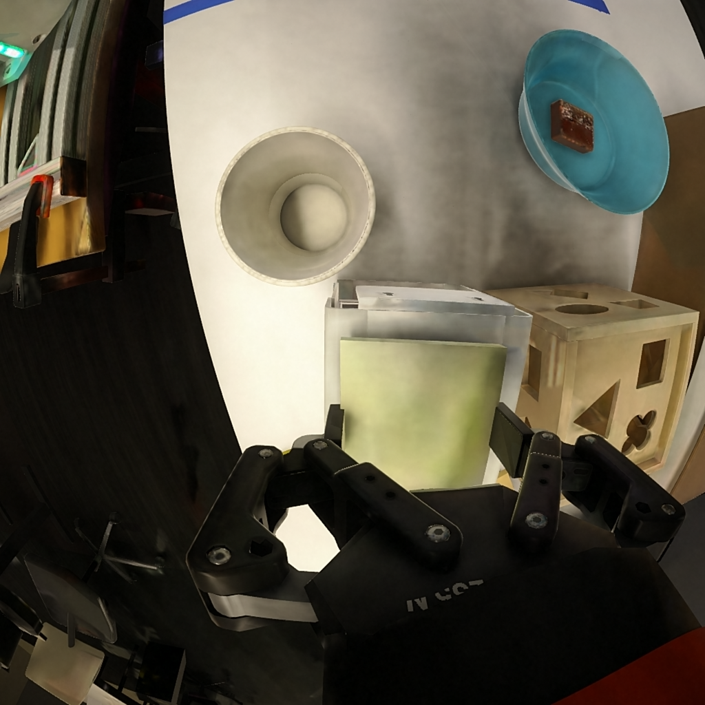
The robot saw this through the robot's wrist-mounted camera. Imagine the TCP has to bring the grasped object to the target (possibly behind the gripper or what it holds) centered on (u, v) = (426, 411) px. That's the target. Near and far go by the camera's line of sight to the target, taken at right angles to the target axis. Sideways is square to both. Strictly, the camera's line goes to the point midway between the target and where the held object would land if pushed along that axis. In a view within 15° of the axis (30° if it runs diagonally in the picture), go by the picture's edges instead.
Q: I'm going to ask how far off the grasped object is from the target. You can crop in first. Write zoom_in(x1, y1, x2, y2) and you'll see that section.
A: zoom_in(220, 170, 640, 590)
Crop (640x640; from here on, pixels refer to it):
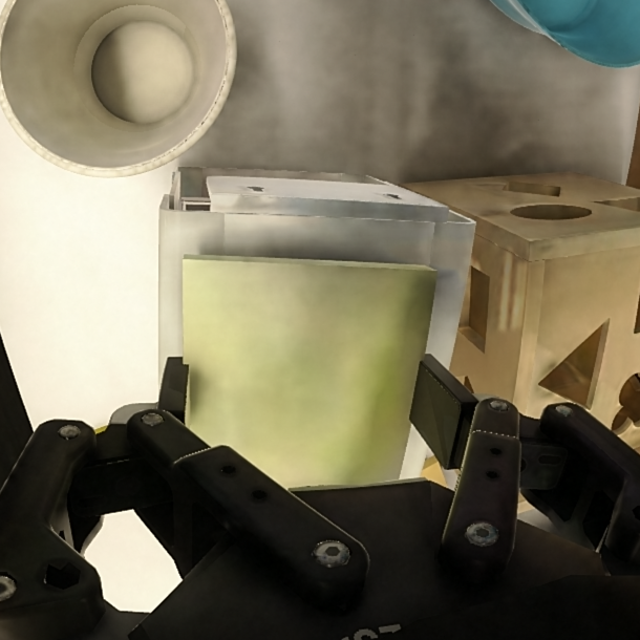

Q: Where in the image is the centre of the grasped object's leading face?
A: (301, 377)

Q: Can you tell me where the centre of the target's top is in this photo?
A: (314, 367)

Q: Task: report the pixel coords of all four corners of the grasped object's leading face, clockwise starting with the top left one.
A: (183, 253), (425, 256), (389, 470), (185, 478)

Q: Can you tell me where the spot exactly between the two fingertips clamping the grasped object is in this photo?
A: (297, 372)

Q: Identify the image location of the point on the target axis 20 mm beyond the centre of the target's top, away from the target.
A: (326, 396)

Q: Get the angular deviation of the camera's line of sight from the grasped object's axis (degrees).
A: 30°

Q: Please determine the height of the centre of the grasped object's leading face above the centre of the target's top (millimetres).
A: 15.7 mm

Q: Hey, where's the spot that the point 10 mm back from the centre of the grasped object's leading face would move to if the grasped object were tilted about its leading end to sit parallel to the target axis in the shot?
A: (307, 393)

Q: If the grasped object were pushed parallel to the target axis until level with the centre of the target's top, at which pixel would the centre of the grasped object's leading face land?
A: (292, 355)

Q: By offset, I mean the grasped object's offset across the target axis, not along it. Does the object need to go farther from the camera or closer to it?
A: Farther from the camera, by 7.8 mm.

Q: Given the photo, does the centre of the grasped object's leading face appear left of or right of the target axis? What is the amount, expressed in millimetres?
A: Left, 5.4 mm

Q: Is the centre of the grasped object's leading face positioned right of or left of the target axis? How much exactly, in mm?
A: Left, 5.4 mm

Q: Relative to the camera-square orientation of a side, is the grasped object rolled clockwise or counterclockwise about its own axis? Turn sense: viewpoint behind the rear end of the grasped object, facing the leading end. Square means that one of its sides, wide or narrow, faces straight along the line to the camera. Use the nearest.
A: Clockwise

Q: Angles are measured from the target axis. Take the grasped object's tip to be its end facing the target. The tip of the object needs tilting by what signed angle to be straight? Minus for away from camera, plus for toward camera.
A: +2°

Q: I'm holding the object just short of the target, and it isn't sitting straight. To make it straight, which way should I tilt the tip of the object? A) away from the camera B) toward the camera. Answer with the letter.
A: B

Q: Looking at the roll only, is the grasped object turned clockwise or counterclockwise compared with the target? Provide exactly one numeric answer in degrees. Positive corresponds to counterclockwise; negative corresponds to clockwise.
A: 1
